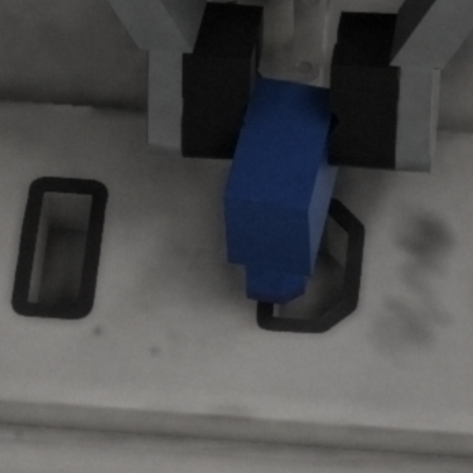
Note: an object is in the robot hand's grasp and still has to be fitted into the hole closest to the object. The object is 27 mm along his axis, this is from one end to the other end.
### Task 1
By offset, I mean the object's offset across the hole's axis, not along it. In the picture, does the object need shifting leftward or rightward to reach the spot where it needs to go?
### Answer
It needs shifting rightward.

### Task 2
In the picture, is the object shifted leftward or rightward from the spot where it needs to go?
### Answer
It's shifted leftward.

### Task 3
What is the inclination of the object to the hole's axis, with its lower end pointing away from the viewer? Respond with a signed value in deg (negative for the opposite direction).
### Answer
-4

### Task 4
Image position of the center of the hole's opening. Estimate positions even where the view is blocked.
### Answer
(311, 263)

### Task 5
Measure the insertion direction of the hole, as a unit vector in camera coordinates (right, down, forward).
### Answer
[0.01, 0.54, 0.84]

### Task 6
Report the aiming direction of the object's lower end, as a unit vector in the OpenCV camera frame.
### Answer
[0.01, 0.59, 0.81]

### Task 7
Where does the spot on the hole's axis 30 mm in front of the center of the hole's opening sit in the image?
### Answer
(308, 151)

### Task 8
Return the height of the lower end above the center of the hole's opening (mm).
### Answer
3.4

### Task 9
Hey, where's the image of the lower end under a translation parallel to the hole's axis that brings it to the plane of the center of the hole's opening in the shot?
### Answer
(287, 265)

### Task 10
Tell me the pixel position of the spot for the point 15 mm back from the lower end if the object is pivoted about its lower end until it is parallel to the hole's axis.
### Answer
(284, 198)
